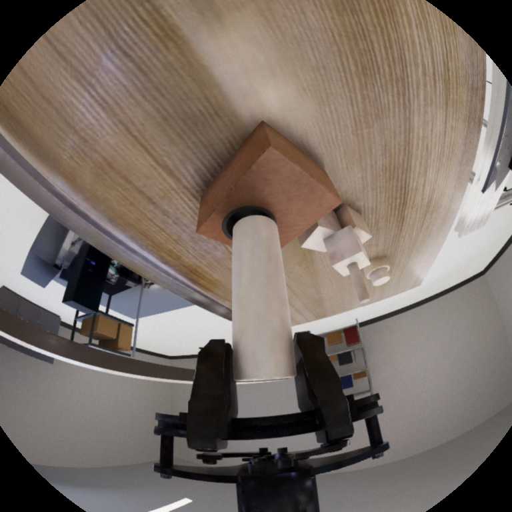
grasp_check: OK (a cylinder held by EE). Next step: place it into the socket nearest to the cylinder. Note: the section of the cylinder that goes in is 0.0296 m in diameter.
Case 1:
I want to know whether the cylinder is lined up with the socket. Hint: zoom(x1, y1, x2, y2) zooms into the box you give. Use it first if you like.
zoom(100, 140, 410, 450)
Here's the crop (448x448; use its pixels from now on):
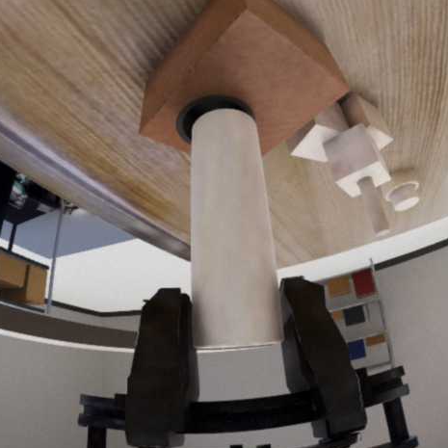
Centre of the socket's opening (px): (215, 124)
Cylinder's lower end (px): (224, 131)
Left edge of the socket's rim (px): (182, 128)
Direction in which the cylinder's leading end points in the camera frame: [-0.06, -0.82, 0.57]
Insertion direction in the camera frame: [-0.08, -0.82, 0.57]
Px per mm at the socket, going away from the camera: 1.4
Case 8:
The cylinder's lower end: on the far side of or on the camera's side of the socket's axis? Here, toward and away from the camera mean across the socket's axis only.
Camera's side
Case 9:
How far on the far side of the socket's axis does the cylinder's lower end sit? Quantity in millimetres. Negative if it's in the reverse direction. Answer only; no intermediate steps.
-3.1
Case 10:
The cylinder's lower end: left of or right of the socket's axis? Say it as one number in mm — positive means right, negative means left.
3.7
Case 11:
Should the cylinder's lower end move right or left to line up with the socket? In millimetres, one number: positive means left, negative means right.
3.7
